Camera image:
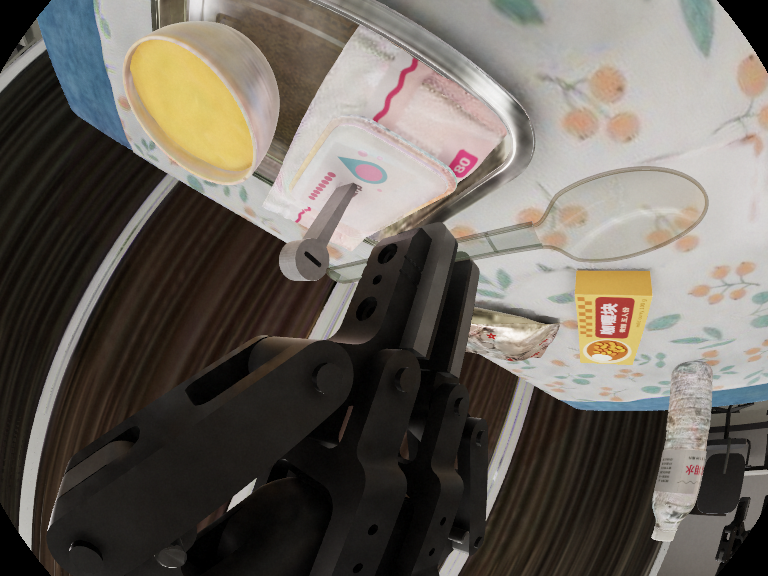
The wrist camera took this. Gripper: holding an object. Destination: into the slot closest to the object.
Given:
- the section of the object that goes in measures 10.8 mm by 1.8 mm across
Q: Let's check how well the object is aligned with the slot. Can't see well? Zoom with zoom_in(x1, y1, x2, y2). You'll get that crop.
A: zoom_in(260, 220, 370, 330)
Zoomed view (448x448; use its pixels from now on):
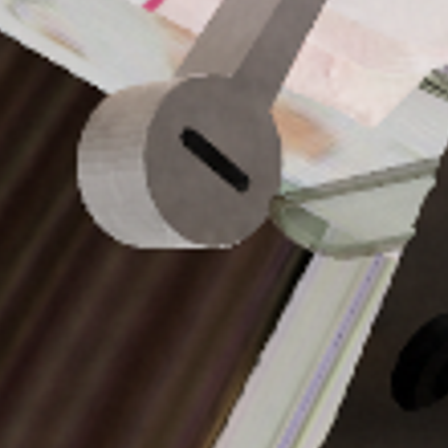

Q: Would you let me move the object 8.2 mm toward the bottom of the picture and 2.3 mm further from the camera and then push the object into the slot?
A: No. That move goes the wrong way. Tilt the object's tail end 8° toward the bottom of the picture and 2° further from the camera, pivoting on its leading end. Shift the object 8.2 mm toward the top of the picture and 2.3 mm further from the camera. Then push it straight in.

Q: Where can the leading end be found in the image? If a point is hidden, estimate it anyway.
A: (287, 232)

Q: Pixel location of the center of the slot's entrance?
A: (216, 160)

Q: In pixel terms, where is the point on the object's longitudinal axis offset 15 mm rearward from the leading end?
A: (379, 211)

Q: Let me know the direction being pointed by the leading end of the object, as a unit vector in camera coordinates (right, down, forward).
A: [-0.72, 0.11, 0.69]

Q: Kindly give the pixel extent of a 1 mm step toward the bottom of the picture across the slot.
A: 8.6

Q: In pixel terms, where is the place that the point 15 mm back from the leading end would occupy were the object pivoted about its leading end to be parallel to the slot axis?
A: (385, 233)

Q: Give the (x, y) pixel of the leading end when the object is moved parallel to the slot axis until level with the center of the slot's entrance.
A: (201, 231)

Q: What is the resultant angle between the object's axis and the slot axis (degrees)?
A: 9°
